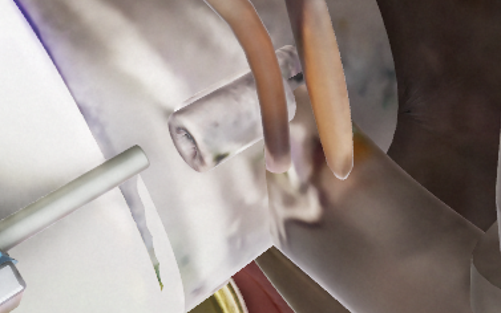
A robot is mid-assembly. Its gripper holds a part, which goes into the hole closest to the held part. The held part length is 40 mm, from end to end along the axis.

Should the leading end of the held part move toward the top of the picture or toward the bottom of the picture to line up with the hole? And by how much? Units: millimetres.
2.4 mm down
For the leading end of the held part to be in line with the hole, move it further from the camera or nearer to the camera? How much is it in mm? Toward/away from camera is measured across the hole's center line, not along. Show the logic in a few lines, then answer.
Leading end at x=144, y=155, hole at x=186, y=144
Gap along the axis ≈ 7.1 mm
Pushed straight in, it lands at x=170, y=140
Its miss has a component of 12.2 px further from the camera
Scale that way ≈ 1.62 px/mm
Offset = 12.2 / 1.62 = 7.5 mm
Final answer: 7.5 mm nearer
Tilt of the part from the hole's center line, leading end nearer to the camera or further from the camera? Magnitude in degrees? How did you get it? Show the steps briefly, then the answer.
If it were straight, the part would be seen about 73° from end-on
It's seen about 79° from end-on
Its back end leans 79 - 73 = 6° further from the camera, so its leading end points nearer to the camera
Final answer: 6° nearer
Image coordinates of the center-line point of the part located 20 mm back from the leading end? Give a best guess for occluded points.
x=61, y=202
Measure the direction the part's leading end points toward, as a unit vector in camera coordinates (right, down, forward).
[0.80, -0.49, 0.35]
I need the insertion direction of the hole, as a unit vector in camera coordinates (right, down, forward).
[0.78, -0.45, 0.44]
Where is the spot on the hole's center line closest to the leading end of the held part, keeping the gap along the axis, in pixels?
x=158, y=159
